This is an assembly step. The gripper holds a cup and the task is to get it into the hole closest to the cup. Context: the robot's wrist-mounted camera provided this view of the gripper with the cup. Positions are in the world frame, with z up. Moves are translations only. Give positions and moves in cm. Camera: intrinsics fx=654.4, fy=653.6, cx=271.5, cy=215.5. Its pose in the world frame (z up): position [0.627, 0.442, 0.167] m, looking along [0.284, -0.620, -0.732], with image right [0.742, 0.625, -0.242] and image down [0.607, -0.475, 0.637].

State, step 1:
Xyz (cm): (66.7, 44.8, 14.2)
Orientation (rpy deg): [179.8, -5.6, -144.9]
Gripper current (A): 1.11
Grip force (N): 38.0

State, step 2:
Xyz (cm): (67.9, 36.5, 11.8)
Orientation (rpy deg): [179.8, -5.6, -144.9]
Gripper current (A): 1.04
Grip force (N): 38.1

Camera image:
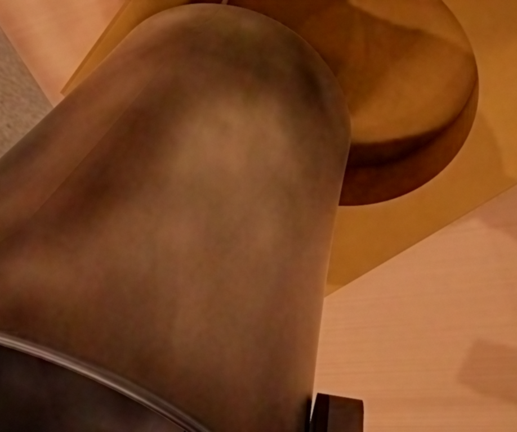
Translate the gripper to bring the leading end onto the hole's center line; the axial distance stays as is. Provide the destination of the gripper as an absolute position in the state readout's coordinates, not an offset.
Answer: (69.3, 38.6, 11.8)

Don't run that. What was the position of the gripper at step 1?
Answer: (66.7, 44.8, 14.2)
